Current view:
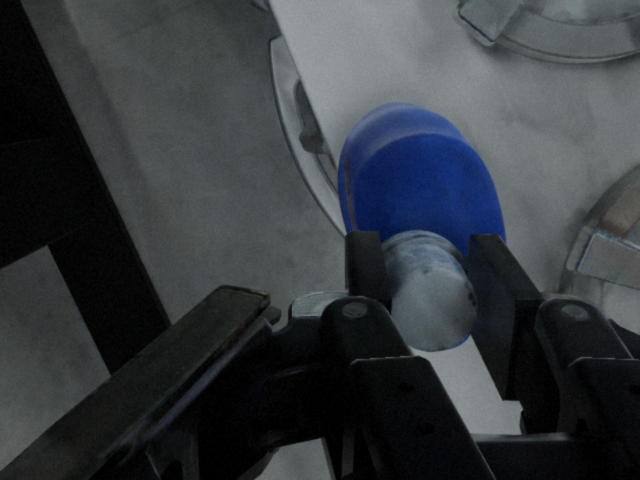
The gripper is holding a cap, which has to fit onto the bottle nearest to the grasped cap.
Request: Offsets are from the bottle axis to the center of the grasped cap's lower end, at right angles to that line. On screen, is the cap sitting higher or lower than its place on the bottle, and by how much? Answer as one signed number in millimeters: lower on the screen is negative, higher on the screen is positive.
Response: -3.1 mm
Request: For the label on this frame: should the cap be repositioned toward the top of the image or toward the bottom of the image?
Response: Top
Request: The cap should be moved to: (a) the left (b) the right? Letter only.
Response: b
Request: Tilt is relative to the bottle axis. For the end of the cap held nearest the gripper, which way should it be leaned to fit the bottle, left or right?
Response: left
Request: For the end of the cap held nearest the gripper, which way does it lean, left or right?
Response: right
